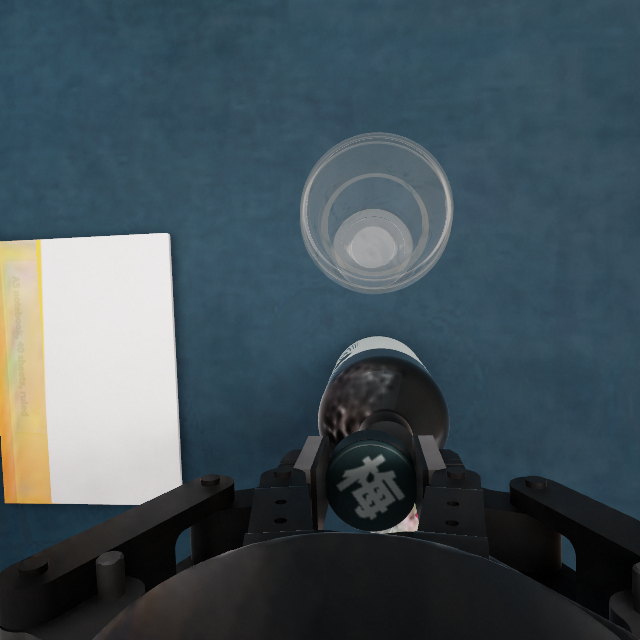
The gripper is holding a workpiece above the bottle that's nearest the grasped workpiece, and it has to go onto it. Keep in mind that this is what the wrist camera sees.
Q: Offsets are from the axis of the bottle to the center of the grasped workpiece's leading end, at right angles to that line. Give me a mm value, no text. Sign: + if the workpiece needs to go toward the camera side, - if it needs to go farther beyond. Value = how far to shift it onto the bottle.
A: -2
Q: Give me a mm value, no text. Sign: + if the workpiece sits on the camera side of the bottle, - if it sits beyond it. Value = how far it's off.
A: 2
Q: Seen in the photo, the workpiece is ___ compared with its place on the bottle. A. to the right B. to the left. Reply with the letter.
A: B
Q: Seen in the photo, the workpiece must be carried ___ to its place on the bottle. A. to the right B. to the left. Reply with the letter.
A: A
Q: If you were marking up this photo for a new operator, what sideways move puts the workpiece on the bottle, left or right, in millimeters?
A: Right, 6 mm
